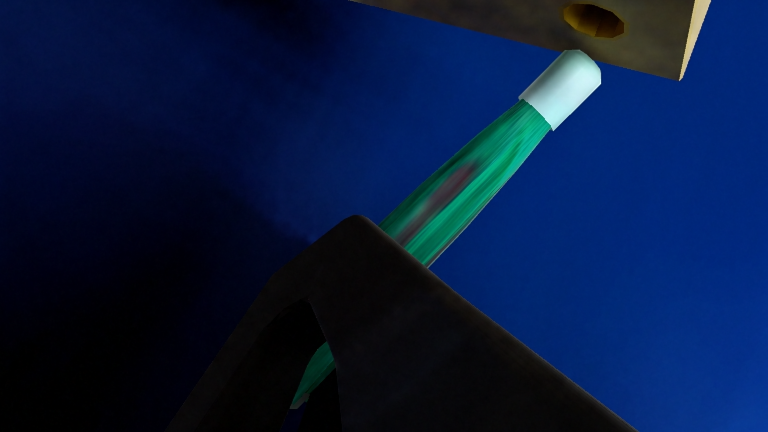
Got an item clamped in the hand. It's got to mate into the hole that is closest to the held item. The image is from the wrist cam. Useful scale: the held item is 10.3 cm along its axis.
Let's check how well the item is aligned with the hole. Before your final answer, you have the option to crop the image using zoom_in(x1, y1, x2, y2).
zoom_in(360, 0, 740, 380)
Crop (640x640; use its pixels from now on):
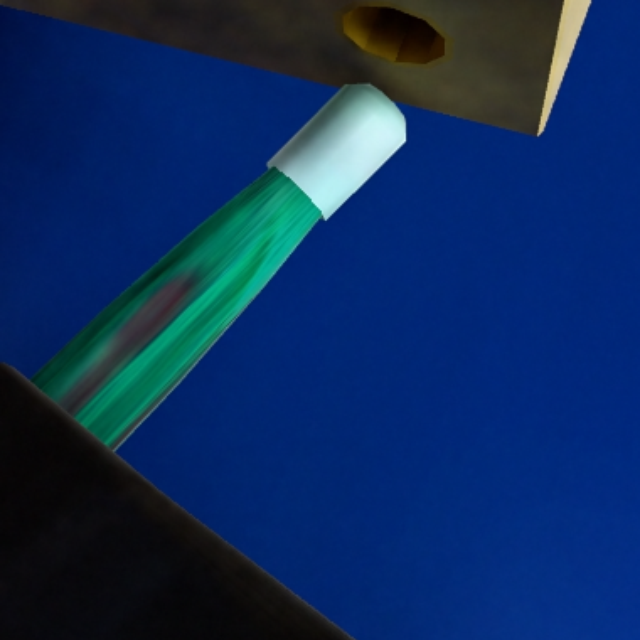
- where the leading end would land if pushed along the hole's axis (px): (396, 75)
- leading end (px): (386, 101)
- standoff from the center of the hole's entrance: 0.0019 m
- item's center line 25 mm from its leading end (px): (117, 368)
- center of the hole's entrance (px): (393, 35)

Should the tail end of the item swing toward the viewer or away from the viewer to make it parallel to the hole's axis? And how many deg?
toward, 10 deg

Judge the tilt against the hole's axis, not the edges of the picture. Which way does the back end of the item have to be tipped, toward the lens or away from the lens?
Toward the lens

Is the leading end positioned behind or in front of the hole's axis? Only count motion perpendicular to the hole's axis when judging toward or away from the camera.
behind

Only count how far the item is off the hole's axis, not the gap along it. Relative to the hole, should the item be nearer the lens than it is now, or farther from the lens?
Nearer

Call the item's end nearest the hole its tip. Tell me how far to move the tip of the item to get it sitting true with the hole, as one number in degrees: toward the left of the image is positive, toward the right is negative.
24°

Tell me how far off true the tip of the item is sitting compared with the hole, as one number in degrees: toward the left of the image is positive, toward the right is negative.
-24°
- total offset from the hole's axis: 0.0052 m
